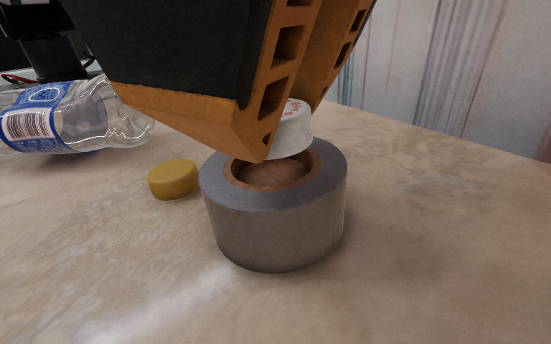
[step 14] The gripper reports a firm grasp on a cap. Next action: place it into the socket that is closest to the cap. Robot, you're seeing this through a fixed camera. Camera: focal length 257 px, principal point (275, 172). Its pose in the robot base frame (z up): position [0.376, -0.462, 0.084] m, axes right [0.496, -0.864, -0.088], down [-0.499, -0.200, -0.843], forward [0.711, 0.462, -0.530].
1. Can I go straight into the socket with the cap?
Not yet. Move the cap 1.4 mm to the left. Then guide it straight in.
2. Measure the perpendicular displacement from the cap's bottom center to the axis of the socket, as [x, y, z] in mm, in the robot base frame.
[-0.2, 1.6, 0.0]
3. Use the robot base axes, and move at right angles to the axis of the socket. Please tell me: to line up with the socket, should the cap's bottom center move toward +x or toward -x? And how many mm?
-x, 0.2 mm
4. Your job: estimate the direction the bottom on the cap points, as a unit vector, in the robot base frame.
[-0.01, -0.03, -1.00]
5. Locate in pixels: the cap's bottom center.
(273, 141)
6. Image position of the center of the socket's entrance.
(271, 162)
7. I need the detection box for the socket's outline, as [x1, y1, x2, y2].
[230, 143, 313, 186]
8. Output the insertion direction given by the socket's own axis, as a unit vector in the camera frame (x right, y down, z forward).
[0.09, 0.84, 0.53]
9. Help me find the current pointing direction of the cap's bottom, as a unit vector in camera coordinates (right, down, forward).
[0.11, 0.85, 0.51]
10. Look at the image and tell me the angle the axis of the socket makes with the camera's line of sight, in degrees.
60°
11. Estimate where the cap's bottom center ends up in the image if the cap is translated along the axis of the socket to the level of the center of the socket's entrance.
(275, 162)
